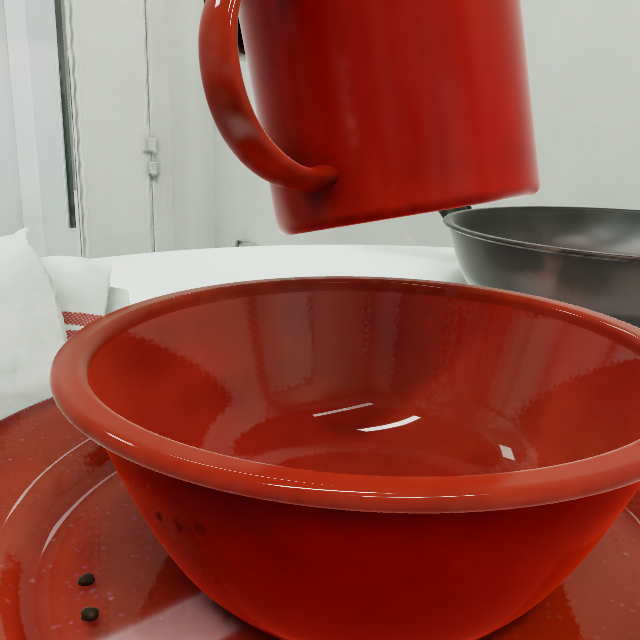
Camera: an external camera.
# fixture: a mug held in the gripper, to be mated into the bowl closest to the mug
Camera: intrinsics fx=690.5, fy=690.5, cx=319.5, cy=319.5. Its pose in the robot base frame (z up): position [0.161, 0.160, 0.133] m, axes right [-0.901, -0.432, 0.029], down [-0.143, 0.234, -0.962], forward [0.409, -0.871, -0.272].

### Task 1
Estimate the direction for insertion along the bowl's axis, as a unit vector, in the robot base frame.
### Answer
[0.00, 0.00, -1.00]
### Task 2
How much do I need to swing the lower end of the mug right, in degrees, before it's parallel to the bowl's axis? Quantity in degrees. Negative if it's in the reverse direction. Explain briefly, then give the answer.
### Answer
Lower end at (406, 215)
50 mm back along its center line: (382, 49)
If it were straight, that would be at (417, 42)
The difference has a component of 34.9 px left
At about 3.42 px/mm, that's 34.9 / 3.42 = 10.2 mm
Its tail end leans asin(10.2 / 50) = 12° that way, so its lower end points right
Final answer: -12
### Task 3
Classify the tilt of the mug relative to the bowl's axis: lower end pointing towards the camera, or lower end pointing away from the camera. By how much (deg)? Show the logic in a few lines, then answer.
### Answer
If it were straight, the mug would be seen about 83° from end-on
It's seen about 90° from end-on
Its tail end leans 90 - 83 = 7° away from the camera, so its lower end points towards the camera
Final answer: Towards, 7°
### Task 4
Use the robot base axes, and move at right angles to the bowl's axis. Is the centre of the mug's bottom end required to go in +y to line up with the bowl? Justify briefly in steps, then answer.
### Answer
Move right ≈ -8.0 mm, along [-0.94, -0.33, 0.00]
Move away from the camera ≈ -34.2 mm, along [0.33, -0.94, 0.00]
y: -8.0 × -0.33 + -34.2 × -0.94 = 34.8 mm
Final answer: Yes
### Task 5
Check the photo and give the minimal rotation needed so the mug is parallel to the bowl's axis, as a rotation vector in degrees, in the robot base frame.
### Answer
[-3, -14, 0]
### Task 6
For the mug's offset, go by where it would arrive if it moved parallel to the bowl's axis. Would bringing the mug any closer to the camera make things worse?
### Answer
No
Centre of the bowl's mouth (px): (371, 341)
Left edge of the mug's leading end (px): (281, 236)
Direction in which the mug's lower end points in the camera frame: [0.16, 0.98, 0.13]
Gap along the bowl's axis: 30.5 mm
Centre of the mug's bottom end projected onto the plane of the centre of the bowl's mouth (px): (400, 311)
